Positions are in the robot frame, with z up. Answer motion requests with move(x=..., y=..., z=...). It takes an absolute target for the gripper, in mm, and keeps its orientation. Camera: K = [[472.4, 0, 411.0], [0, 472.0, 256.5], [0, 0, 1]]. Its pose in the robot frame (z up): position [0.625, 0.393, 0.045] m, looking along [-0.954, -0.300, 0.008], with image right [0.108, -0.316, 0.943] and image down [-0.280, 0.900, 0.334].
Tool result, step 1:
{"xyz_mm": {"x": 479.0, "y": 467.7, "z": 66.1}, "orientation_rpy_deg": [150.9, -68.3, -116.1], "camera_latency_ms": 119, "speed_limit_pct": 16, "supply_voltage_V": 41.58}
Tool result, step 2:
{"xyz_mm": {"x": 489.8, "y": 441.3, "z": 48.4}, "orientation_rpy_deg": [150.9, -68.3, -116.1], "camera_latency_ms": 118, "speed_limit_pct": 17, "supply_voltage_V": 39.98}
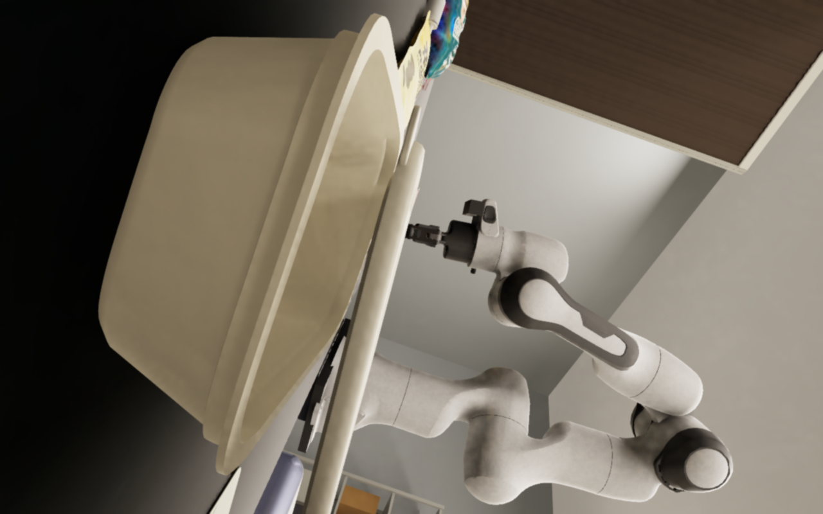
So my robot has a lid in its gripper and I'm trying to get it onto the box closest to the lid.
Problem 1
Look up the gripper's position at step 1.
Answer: {"x": 479.0, "y": 467.7, "z": 66.1}
